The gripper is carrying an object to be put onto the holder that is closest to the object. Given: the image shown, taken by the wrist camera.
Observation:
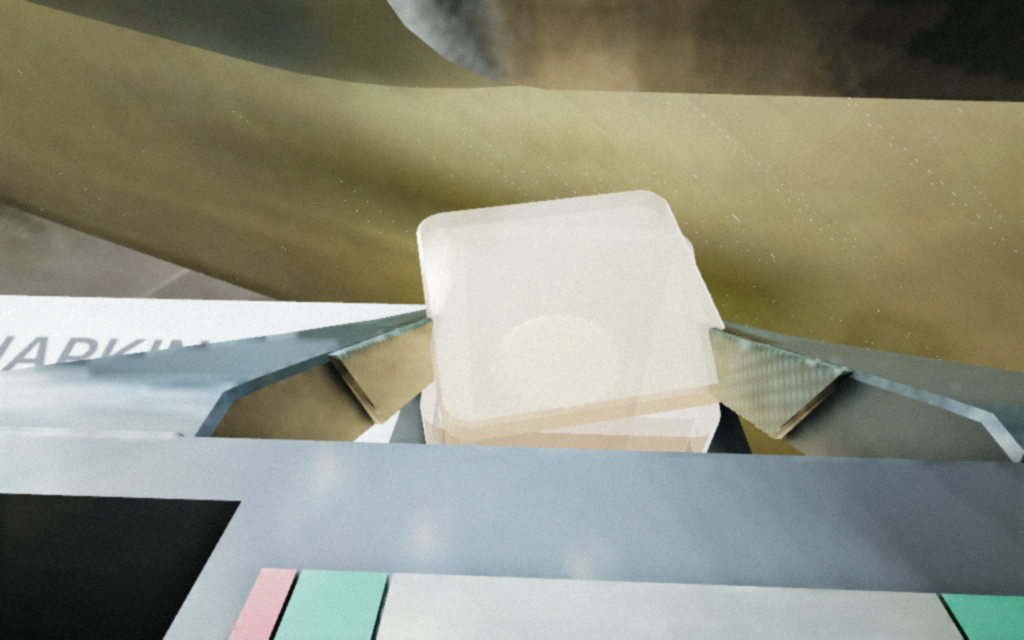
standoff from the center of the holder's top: 2 mm
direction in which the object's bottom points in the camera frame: [-0.01, 0.64, 0.77]
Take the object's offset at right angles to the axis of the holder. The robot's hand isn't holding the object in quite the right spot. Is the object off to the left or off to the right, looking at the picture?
It's off to the left.
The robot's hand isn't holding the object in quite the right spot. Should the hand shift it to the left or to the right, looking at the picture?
It should shift it to the right.
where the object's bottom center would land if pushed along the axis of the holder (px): (564, 315)
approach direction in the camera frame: [-0.01, 0.65, 0.76]
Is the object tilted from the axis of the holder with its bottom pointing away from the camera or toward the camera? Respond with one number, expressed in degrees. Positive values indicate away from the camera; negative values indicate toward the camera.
1
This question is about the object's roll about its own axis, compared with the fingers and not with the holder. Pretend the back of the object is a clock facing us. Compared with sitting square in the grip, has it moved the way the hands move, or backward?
It has moved backward, 12°.
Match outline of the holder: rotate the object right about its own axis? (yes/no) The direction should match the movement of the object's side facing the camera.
no
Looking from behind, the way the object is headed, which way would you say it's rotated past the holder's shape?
Counterclockwise.
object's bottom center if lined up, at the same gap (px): (569, 309)
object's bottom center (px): (565, 307)
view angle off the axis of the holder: 41°
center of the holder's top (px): (569, 317)
